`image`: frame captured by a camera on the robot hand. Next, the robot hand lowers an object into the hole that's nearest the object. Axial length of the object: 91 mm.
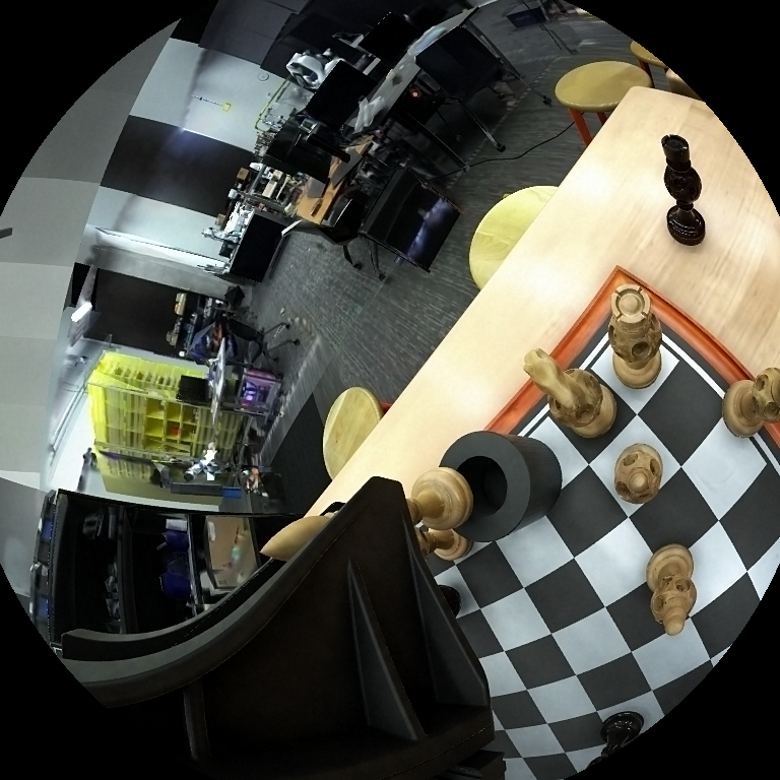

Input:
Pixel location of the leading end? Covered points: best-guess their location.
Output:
[446, 497]

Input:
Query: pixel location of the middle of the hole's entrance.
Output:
[478, 487]

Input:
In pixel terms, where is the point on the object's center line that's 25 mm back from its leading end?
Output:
[412, 510]

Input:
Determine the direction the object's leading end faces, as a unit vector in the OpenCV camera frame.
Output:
[0.69, 0.06, 0.72]

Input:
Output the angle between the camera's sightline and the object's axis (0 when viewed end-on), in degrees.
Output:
36

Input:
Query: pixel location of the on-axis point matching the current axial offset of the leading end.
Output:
[463, 489]

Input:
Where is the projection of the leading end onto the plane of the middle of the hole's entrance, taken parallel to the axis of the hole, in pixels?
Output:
[462, 495]

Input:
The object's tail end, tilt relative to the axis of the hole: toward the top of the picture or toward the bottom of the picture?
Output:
Down

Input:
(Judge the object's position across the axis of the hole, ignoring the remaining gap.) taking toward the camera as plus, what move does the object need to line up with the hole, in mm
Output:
+10 mm

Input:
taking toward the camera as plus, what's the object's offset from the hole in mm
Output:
-10 mm

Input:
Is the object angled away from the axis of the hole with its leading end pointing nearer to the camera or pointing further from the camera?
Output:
Further

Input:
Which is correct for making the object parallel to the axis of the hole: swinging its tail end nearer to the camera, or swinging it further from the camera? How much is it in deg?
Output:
3° further
